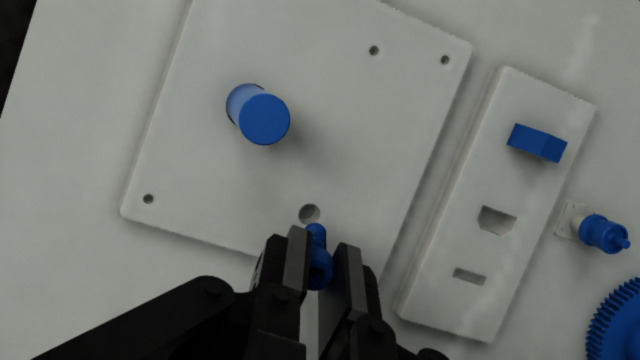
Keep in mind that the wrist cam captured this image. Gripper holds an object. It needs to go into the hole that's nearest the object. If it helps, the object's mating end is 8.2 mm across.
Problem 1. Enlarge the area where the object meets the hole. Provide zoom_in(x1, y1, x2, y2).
zoom_in(280, 180, 400, 300)
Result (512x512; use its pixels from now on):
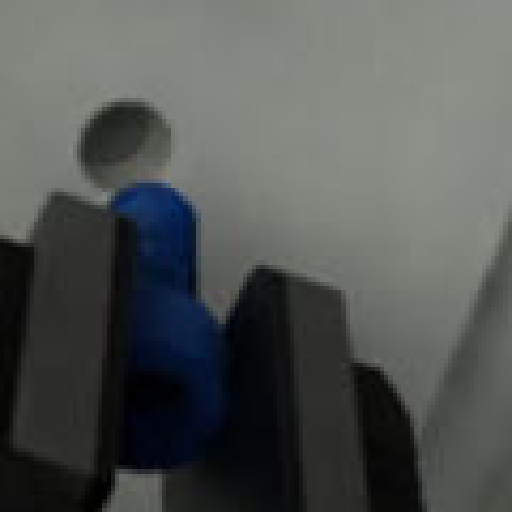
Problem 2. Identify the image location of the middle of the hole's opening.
(126, 148)
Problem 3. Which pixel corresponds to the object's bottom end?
(150, 220)
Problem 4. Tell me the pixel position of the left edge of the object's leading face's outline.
(103, 218)
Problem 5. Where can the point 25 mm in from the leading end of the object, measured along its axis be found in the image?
(147, 384)
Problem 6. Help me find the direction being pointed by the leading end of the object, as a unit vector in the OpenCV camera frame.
[0.00, -0.44, 0.90]
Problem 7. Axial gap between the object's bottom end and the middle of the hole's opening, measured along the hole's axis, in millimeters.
16.7 mm
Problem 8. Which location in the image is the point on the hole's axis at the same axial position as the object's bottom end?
(166, 200)
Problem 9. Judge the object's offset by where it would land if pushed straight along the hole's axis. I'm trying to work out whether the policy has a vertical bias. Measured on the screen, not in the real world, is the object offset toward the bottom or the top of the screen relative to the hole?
Bottom
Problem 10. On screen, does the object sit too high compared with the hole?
No
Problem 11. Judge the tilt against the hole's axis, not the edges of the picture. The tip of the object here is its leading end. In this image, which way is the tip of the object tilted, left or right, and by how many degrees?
Right, 13.3 degrees
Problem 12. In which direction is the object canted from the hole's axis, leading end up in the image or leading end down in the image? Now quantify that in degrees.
Up, 13.0°
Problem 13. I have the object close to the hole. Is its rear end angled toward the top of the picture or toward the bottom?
Bottom
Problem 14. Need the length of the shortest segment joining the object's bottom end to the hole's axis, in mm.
2.3 mm
